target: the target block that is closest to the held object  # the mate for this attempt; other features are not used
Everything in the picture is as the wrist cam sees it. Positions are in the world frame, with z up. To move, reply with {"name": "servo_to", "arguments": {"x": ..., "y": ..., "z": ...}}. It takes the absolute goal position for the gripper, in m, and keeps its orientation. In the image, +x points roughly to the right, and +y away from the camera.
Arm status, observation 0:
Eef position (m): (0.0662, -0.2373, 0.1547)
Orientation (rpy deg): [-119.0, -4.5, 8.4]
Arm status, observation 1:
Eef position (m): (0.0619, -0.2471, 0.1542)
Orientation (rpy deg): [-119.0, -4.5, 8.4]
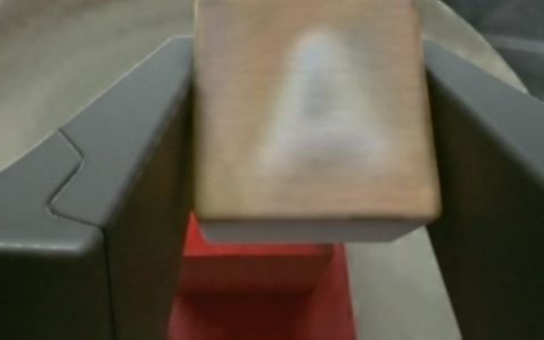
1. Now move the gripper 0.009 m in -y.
{"name": "servo_to", "arguments": {"x": 0.0619, "y": -0.2561, "z": 0.1542}}

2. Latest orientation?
[-119.0, -4.5, 8.4]
